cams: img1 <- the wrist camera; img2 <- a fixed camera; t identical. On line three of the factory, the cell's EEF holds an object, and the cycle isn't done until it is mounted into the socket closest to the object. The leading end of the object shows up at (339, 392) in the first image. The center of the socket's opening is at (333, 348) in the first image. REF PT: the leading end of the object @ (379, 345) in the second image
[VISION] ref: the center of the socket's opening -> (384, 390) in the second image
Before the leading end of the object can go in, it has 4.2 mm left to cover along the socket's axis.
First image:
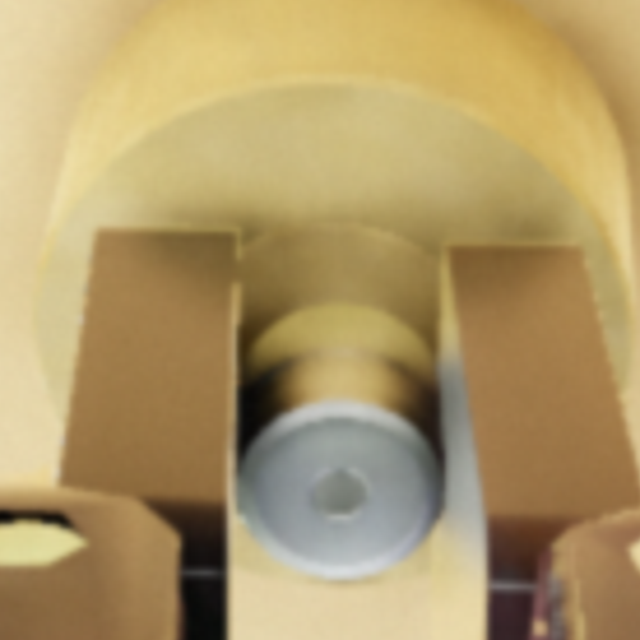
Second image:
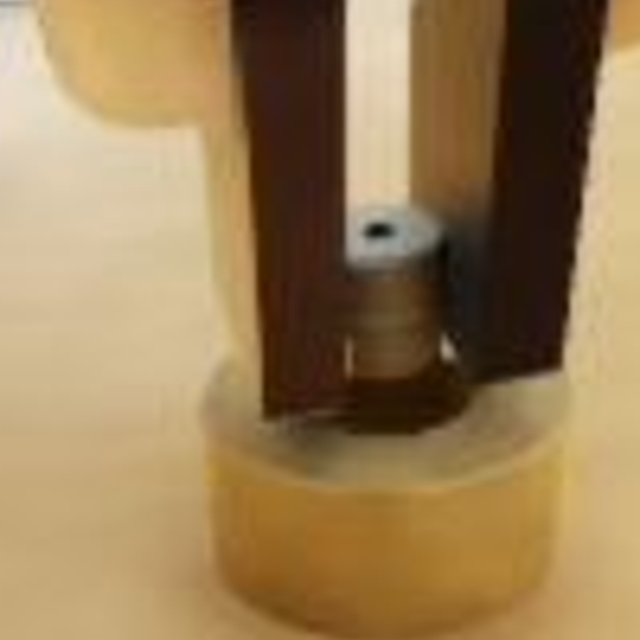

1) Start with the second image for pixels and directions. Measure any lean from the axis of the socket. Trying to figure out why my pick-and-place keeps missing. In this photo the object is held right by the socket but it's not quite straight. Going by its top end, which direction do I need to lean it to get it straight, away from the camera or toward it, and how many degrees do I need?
Away from the camera, 6°
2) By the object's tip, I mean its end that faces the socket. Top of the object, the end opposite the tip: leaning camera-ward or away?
Camera-ward
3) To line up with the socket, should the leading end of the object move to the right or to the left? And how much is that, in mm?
0.5 mm right
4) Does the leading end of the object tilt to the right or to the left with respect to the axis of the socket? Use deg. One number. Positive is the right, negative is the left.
1
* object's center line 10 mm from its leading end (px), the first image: (340, 489)
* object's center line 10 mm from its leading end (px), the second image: (379, 235)
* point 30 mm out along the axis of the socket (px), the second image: (394, 17)
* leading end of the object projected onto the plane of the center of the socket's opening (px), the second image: (378, 391)
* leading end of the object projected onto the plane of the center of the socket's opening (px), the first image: (343, 348)
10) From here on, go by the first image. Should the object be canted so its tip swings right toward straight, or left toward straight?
Right
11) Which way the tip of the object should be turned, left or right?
It should be turned to the right.
